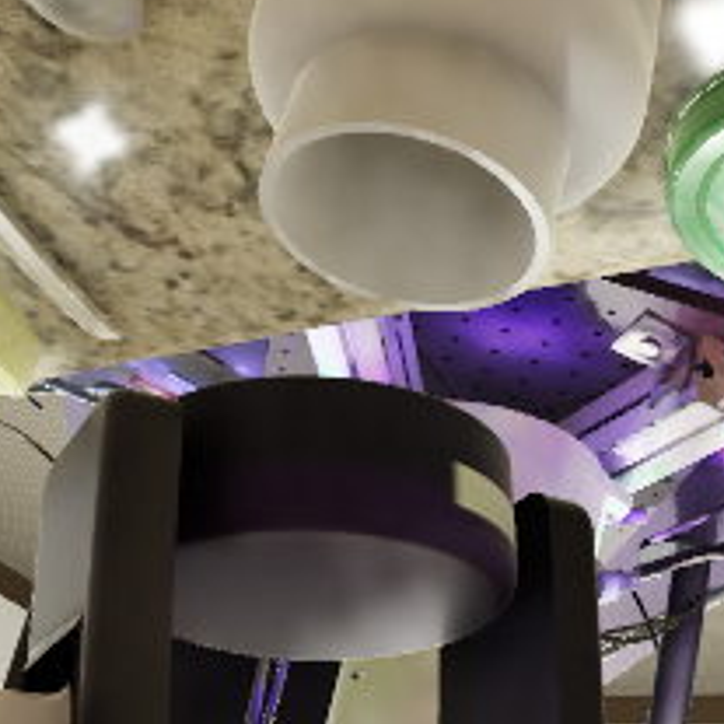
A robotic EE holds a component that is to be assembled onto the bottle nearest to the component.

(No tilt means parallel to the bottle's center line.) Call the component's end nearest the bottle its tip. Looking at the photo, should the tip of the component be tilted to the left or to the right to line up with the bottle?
To the right.
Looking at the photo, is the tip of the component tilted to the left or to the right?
To the left.
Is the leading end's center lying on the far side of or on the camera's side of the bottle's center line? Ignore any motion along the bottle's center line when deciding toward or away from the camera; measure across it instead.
far side
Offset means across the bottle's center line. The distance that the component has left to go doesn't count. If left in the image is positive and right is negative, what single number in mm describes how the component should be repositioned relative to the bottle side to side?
-1.7 mm
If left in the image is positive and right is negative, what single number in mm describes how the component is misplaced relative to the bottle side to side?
+1.7 mm
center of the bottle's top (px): (401, 225)
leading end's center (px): (314, 471)
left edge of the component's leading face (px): (117, 454)
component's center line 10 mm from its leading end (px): (312, 562)
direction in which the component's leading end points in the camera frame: [-0.04, -0.84, 0.55]
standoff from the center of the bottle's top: 31.4 mm
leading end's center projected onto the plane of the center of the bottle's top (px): (384, 229)
